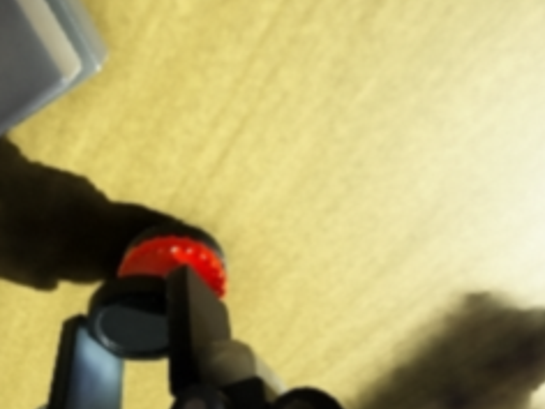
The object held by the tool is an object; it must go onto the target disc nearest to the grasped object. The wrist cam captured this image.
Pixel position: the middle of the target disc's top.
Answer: (170, 291)
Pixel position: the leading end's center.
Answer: (142, 311)
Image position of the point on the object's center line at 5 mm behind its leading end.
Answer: (142, 325)
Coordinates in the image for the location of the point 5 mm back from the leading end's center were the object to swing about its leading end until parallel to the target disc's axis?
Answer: (141, 323)
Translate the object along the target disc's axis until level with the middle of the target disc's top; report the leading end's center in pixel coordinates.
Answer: (143, 298)
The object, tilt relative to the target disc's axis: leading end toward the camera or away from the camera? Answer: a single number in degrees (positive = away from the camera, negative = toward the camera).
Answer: -8
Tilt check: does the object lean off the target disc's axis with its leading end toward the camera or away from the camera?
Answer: Toward
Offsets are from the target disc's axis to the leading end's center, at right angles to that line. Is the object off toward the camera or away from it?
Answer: away
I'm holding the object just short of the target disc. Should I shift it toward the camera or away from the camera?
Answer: I should shift it toward the camera.
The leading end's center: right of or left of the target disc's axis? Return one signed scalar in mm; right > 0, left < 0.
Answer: -8
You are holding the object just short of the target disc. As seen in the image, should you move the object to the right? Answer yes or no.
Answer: Yes
